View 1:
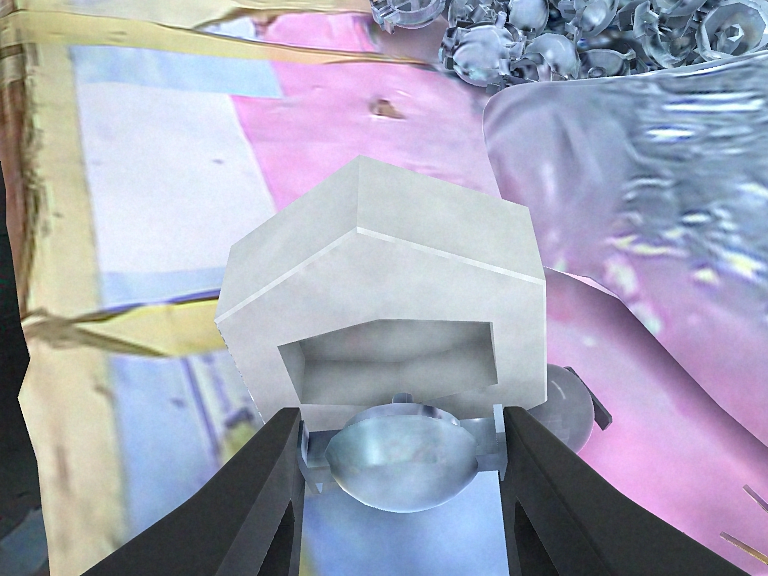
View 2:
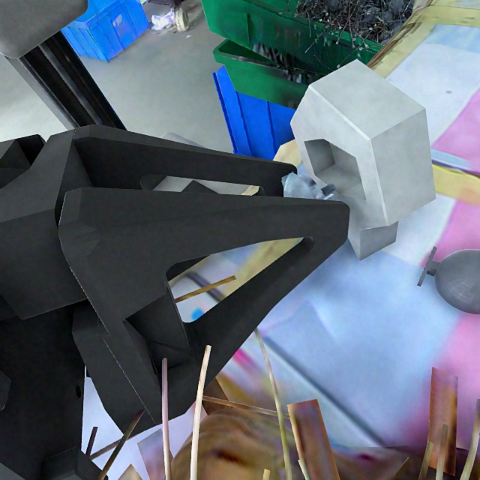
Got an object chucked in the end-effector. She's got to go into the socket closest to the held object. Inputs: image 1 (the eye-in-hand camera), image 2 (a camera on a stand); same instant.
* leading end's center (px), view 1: (403, 398)
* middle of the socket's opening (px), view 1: (390, 365)
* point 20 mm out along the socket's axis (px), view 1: (391, 473)
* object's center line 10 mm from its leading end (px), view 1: (403, 451)
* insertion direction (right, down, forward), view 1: [0.00, -0.70, 0.72]
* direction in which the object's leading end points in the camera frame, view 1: [0.01, -0.73, 0.68]
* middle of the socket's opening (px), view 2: (332, 168)
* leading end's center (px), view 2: (333, 186)
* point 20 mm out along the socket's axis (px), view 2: (283, 195)
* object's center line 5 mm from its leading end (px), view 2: (321, 194)
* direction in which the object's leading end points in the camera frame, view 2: [0.85, -0.52, 0.01]
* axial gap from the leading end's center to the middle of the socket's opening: 2.0 mm
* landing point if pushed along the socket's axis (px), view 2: (338, 184)
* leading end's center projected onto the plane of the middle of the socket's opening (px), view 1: (402, 389)

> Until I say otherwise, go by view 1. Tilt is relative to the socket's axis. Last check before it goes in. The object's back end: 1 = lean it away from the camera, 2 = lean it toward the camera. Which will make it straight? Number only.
2

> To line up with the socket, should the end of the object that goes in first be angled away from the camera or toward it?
away

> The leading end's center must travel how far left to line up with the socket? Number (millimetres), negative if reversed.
+1.9

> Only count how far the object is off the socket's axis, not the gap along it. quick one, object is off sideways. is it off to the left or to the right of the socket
to the right

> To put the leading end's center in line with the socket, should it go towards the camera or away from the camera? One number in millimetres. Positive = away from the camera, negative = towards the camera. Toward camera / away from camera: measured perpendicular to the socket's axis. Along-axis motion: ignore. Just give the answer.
-6.3
